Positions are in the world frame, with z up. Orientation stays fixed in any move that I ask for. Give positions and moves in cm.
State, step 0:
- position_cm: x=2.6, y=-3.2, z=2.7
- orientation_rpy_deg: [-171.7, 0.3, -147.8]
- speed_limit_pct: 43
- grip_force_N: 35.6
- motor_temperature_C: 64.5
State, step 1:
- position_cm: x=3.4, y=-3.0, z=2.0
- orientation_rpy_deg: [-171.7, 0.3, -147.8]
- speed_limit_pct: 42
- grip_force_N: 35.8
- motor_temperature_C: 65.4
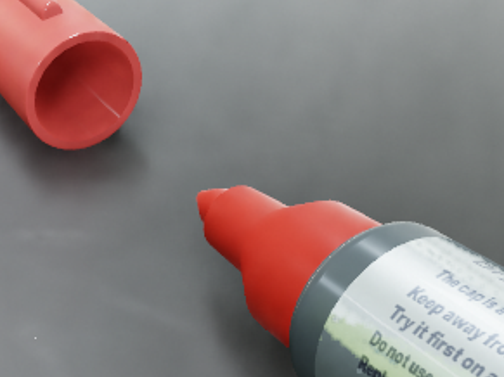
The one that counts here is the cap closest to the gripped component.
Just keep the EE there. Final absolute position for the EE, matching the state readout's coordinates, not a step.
x=3.4, y=-3.0, z=2.0
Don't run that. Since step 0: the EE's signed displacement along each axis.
x=0.8, y=0.2, z=-0.7
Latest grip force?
35.8 N
